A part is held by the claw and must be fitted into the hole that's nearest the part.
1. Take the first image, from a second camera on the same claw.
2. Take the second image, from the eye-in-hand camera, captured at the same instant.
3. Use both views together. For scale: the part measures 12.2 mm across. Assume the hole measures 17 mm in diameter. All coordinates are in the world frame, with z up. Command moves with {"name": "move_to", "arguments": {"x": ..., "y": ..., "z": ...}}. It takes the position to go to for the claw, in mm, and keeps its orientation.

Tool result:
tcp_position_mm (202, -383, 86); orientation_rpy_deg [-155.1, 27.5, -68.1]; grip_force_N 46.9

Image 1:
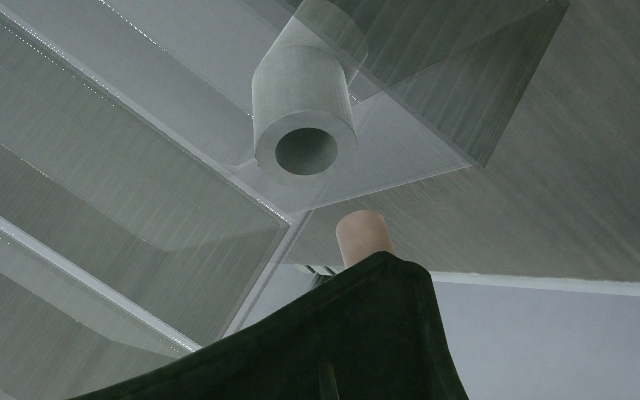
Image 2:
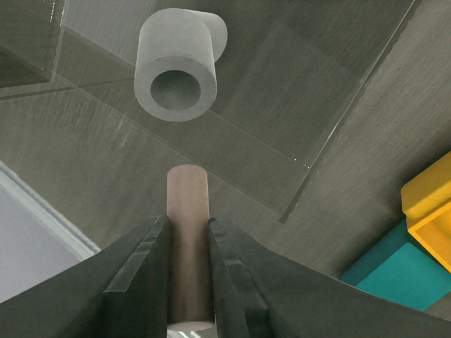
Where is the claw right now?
(202, -383, 86)

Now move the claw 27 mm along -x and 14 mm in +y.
{"name": "move_to", "arguments": {"x": 175, "y": -369, "z": 86}}

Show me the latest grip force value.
46.9 N
